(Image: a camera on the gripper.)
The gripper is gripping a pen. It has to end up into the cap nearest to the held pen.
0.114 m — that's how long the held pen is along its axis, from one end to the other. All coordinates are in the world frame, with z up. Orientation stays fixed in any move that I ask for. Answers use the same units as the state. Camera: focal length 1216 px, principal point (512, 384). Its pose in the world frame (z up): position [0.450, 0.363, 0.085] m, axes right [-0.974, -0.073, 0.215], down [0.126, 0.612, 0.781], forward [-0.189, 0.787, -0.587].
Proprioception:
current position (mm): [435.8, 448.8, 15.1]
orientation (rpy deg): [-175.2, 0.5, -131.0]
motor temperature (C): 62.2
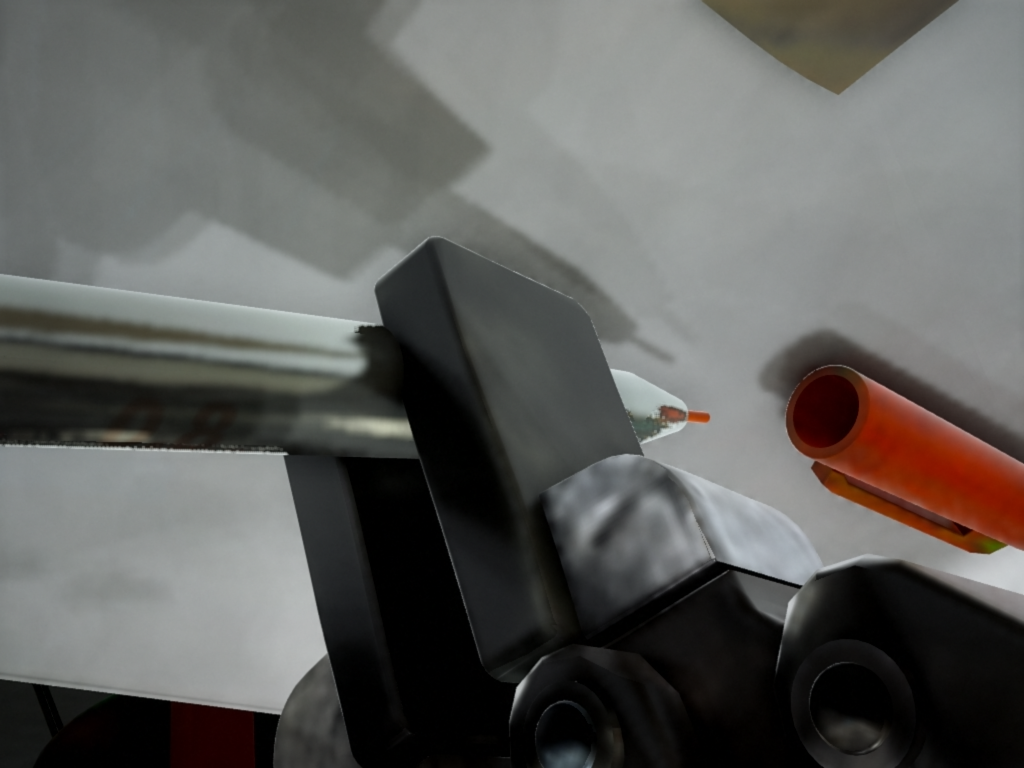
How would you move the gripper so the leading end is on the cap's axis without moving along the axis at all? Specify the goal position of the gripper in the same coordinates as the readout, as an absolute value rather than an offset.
[430.7, 442.4, 14.6]
